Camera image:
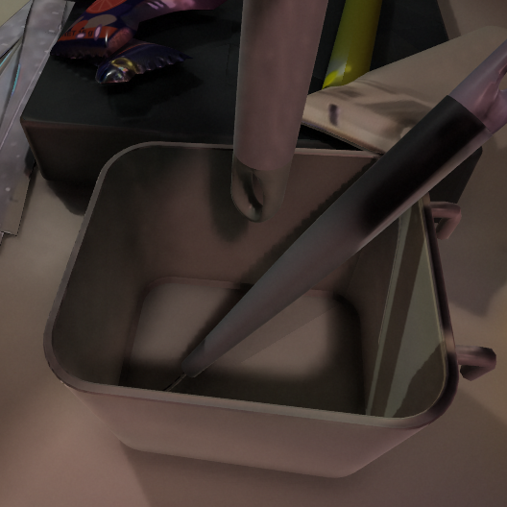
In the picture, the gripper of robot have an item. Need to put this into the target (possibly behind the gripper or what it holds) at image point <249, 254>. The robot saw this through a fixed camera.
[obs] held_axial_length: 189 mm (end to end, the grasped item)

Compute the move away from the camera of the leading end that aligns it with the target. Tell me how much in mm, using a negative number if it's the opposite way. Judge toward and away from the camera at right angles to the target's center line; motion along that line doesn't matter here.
-13
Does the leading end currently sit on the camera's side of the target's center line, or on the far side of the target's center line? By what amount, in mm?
far side, 13 mm
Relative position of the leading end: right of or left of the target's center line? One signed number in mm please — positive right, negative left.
1
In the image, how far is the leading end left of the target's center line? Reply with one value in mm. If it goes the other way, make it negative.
-1
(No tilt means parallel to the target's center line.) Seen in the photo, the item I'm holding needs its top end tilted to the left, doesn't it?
Yes
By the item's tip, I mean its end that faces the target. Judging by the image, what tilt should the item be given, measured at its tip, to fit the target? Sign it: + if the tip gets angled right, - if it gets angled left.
3°
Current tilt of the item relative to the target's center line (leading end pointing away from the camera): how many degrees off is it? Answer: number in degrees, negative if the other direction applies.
1
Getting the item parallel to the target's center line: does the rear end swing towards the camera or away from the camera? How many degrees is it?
away, 1 deg
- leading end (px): [253, 214]
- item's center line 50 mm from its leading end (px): [277, 45]
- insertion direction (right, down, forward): [0.06, 0.57, 0.82]
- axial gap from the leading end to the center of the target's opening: 0 mm
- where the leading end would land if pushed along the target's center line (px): [253, 214]
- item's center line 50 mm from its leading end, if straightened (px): [264, 42]
